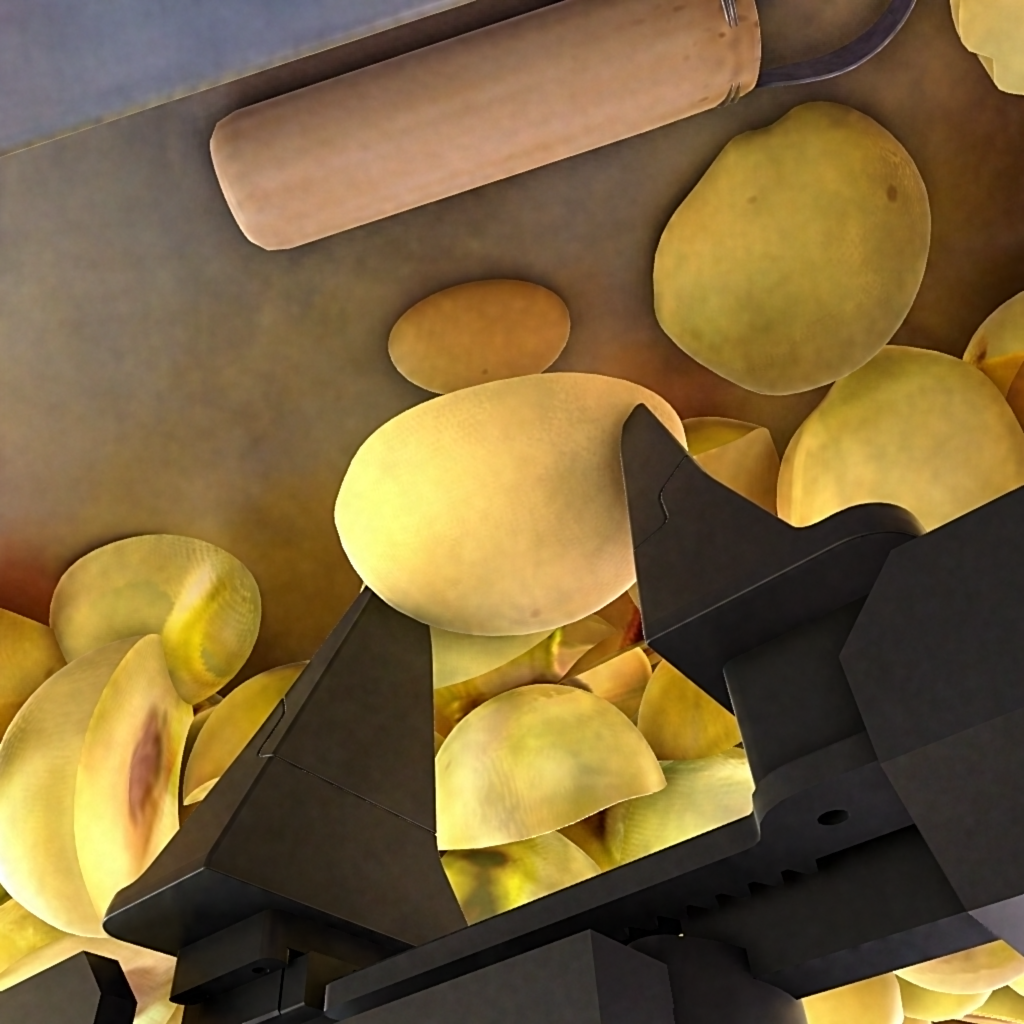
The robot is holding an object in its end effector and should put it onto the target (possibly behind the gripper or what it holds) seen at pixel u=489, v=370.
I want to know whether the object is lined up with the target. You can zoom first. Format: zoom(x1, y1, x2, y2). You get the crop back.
zoom(220, 100, 830, 710)
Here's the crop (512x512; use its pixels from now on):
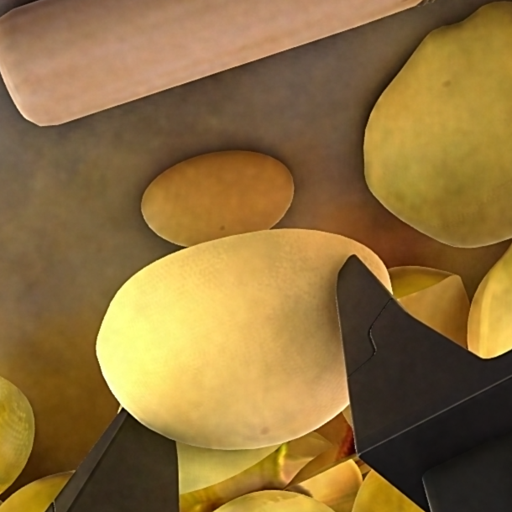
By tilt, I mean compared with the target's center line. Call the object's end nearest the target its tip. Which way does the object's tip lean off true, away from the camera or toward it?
Toward
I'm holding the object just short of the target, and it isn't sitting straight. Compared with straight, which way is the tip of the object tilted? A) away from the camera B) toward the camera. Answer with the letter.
B
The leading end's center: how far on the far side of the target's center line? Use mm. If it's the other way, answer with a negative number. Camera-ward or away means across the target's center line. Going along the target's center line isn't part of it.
+2.1
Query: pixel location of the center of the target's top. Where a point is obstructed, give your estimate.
x=226, y=227
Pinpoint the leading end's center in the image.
x=245, y=323
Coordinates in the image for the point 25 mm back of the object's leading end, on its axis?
x=270, y=412
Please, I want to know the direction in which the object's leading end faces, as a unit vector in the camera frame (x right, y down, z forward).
[-0.22, -0.78, 0.58]
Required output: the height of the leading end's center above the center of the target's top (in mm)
32.4 mm
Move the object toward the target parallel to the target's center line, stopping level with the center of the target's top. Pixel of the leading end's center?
x=219, y=235
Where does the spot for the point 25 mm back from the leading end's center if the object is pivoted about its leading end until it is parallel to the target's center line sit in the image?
x=269, y=406
